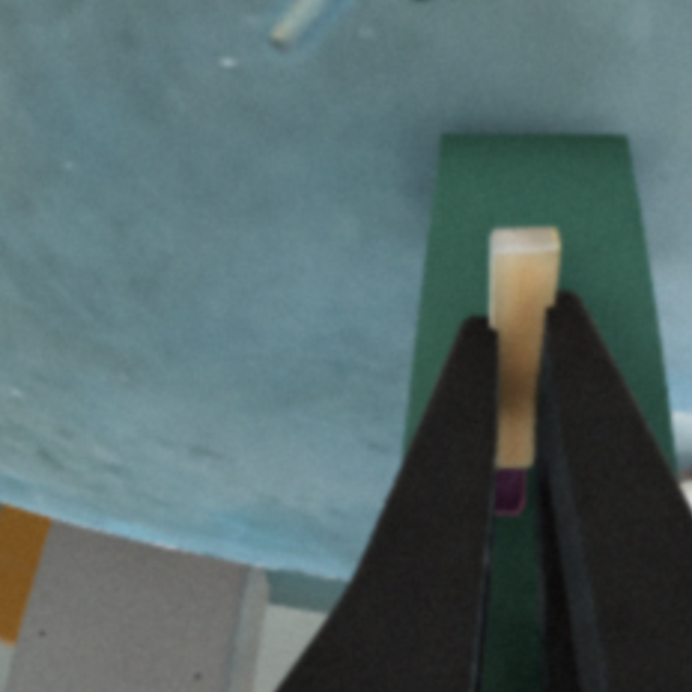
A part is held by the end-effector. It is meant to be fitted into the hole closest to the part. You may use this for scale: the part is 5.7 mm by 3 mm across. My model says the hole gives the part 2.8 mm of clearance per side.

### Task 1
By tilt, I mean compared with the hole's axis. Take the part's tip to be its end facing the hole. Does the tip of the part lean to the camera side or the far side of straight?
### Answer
It leans to the far side, by 2°.
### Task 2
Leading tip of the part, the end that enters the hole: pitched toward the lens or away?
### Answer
Away
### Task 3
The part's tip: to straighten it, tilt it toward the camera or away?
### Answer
Toward, by 2°.
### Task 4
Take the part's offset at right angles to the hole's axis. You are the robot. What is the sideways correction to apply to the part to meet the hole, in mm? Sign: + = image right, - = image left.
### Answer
-4.2 mm
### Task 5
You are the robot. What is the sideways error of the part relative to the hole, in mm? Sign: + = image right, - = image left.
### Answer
+4.2 mm
